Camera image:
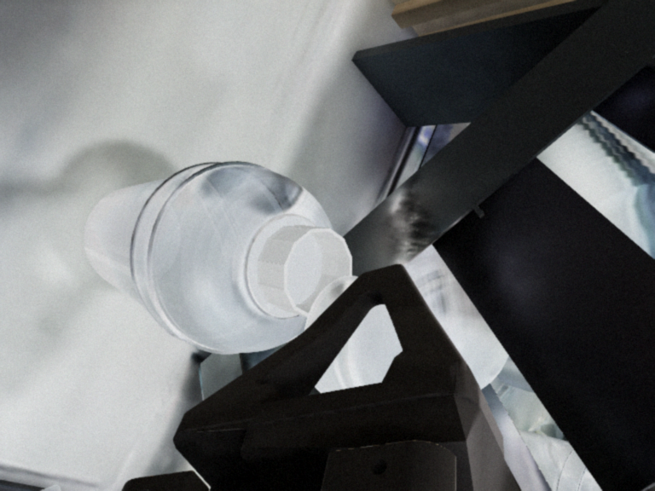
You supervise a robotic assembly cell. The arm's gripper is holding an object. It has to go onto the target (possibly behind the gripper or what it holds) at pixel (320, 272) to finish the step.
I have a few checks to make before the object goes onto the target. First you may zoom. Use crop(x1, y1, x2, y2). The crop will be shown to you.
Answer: crop(170, 121, 540, 491)
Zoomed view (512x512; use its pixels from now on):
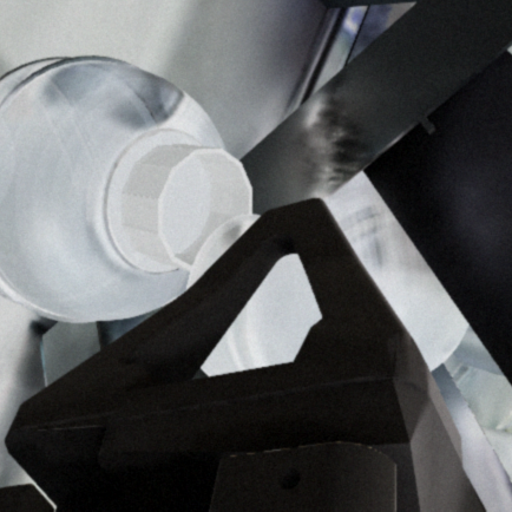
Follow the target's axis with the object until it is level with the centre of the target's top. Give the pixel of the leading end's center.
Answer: (172, 275)
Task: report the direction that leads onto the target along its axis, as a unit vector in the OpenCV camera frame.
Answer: [-0.66, -0.09, 0.75]
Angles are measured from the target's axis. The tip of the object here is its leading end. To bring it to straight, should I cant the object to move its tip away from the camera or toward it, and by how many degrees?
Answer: Tip away from the camera, 3°
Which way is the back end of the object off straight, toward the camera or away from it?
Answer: Away from the camera, by 3°.
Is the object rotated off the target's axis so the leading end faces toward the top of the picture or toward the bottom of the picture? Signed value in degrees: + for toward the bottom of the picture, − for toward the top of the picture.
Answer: +5
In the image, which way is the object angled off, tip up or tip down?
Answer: Tip down
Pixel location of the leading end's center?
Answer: (246, 298)
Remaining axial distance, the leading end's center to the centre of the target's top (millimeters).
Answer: 30.1 mm
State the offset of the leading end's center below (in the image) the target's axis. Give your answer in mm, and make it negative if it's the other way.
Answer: +20.3
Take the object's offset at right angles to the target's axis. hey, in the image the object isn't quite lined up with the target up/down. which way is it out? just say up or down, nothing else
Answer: down
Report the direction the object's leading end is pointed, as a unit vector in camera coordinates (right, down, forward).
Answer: [-0.71, -0.03, 0.70]
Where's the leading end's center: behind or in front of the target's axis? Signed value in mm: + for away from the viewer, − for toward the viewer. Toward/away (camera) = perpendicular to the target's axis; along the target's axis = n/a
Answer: -6.8
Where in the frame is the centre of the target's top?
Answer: (207, 210)
